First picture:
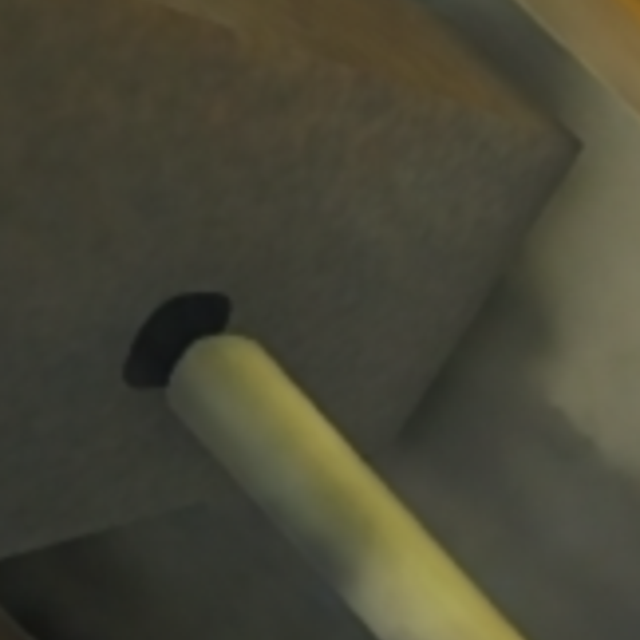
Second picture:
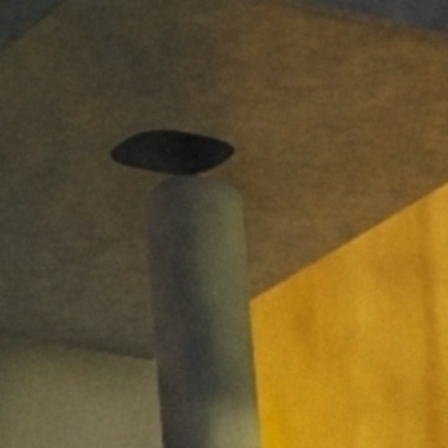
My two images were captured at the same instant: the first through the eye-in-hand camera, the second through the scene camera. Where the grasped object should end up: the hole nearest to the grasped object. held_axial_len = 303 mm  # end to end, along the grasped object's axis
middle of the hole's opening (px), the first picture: (179, 341)
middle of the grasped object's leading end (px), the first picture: (207, 367)
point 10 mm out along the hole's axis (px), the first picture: (247, 403)
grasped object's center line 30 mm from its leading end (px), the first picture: (388, 566)
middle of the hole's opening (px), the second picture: (172, 152)
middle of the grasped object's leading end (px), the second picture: (191, 192)
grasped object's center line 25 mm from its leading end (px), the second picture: (207, 384)
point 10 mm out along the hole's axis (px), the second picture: (173, 232)
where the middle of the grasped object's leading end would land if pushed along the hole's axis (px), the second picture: (190, 149)
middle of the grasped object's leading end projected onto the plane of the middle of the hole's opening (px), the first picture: (169, 333)
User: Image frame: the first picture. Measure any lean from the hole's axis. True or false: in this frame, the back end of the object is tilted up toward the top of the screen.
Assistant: False
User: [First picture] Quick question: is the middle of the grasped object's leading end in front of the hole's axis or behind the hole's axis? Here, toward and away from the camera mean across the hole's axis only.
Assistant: in front
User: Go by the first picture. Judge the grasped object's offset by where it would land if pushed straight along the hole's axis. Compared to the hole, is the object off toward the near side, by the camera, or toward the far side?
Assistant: Toward the near side, 2.4 mm.
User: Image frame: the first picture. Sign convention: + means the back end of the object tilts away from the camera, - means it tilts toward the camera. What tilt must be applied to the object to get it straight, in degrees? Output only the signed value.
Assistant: +6
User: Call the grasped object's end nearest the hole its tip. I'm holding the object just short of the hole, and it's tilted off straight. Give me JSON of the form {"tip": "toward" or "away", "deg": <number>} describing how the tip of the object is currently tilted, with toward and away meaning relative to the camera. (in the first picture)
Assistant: {"tip": "away", "deg": 6}
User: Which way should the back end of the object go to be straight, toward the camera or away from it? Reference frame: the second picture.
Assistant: Away from the camera, by 7°.
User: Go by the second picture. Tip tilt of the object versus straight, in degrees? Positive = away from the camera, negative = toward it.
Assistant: +7°
